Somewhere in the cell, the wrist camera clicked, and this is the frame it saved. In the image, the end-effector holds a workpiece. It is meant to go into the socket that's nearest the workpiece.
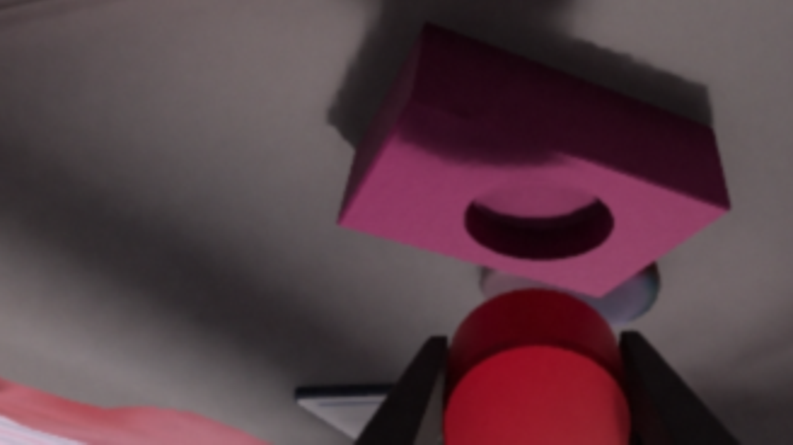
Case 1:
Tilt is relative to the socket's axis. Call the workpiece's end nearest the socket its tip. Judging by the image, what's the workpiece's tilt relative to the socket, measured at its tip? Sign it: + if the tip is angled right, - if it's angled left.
-3°

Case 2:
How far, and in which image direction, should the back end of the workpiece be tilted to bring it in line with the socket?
3° to the left

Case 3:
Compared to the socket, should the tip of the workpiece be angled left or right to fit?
Right.

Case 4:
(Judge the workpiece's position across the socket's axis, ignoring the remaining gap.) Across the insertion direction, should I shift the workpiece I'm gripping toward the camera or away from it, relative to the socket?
I should shift it away from the camera.

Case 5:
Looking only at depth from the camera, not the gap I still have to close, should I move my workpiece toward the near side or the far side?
Toward the far side.

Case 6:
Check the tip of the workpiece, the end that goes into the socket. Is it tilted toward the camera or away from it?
Away from it
